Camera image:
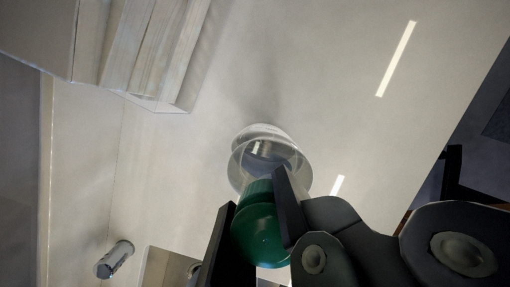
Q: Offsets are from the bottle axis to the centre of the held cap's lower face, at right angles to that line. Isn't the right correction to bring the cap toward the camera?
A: No

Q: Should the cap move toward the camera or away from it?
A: away

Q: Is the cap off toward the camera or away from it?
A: toward

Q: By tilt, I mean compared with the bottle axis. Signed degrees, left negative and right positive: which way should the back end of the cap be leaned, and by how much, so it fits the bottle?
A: +4°

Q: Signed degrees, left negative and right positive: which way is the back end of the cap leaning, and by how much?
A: -4°

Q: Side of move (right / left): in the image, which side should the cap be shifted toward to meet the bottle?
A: Right

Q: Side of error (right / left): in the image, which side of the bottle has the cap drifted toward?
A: Left

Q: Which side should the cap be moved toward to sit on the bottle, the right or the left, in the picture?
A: right
